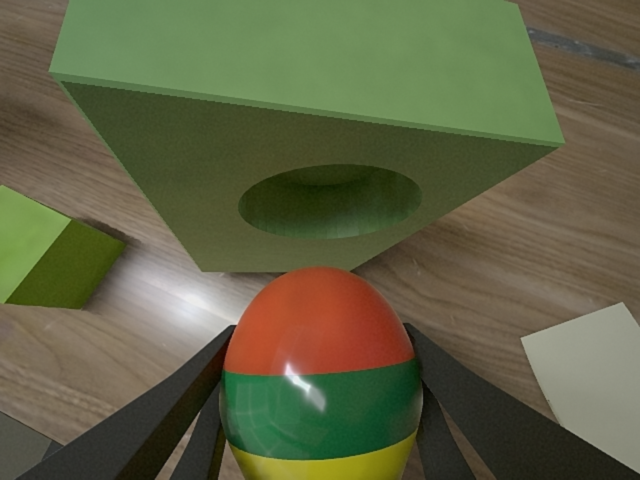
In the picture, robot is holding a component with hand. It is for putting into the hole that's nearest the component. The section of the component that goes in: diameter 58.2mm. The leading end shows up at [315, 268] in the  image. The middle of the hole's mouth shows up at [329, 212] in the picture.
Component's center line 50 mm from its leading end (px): [323, 432]
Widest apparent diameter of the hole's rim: 184 px
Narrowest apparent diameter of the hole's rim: 73 px
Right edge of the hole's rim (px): [418, 208]
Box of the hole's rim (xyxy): [237, 164, 421, 238]
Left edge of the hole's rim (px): [241, 217]
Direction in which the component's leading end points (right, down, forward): [-0.05, -0.96, 0.28]
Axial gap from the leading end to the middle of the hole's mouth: 19 mm
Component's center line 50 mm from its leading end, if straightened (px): [322, 433]
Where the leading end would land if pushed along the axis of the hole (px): [313, 217]
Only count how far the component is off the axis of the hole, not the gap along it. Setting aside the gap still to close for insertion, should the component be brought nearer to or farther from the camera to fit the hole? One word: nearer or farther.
nearer
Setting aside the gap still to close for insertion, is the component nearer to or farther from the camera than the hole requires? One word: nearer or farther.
farther
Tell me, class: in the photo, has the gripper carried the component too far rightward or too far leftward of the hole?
It has carried it too far leftward.
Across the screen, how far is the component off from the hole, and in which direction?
6 mm to the left
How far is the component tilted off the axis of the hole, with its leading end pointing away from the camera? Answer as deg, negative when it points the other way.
-1
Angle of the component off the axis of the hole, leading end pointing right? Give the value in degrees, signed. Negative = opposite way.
0
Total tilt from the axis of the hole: 1 degree
